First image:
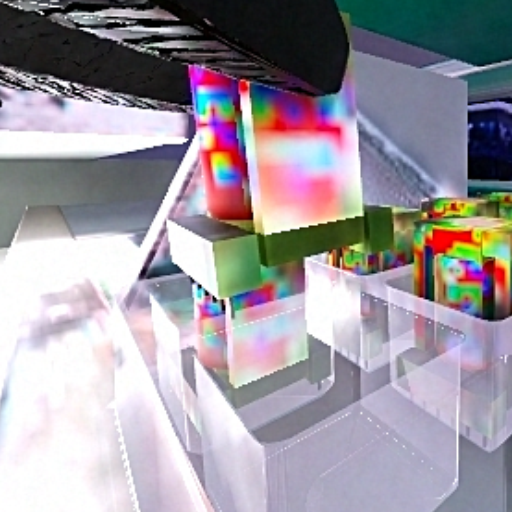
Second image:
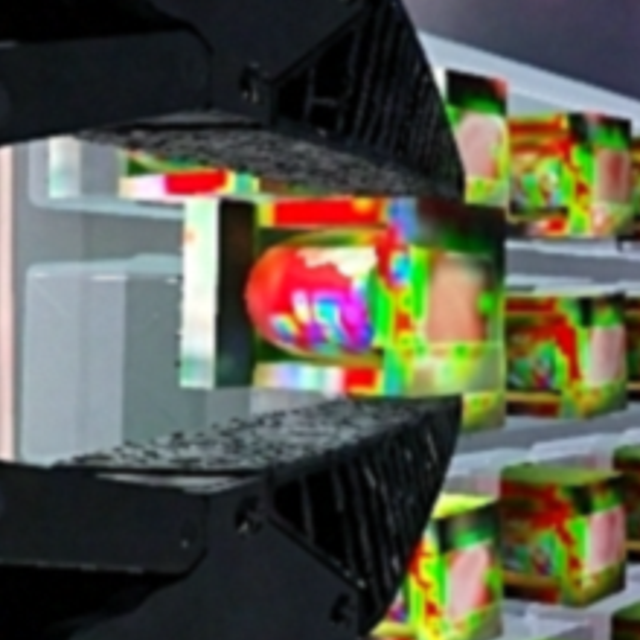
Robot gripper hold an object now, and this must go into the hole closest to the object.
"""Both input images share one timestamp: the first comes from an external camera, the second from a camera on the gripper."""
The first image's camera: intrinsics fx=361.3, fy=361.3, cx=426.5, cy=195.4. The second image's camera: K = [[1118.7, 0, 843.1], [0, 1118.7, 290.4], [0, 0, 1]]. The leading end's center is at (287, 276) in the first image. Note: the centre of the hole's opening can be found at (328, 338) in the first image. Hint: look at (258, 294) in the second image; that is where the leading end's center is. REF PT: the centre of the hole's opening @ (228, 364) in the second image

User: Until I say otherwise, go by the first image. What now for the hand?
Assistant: Swing the object's rear end 3 degrees right and 2 degrees away from the camera, pivoting on its leading end. Move the object 7.6 mm right and 11.2 mm toward the camera. Then guide it straight in.

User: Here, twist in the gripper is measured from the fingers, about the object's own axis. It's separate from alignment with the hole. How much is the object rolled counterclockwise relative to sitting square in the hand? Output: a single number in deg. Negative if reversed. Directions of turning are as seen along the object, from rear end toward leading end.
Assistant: -1
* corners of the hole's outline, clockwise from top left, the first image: (184, 339), (356, 289), (472, 336), (264, 451)
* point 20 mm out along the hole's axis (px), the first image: (325, 238)
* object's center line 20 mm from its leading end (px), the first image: (278, 185)
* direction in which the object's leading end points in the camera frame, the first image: [0.04, 0.99, 0.13]
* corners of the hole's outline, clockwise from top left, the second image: (127, 253), (318, 264), (314, 457), (121, 483)
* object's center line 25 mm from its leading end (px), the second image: (349, 295)
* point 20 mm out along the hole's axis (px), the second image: (303, 366)
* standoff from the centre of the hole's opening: 10.2 mm
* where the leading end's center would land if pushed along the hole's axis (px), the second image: (221, 294)
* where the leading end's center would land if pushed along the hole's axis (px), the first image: (289, 321)
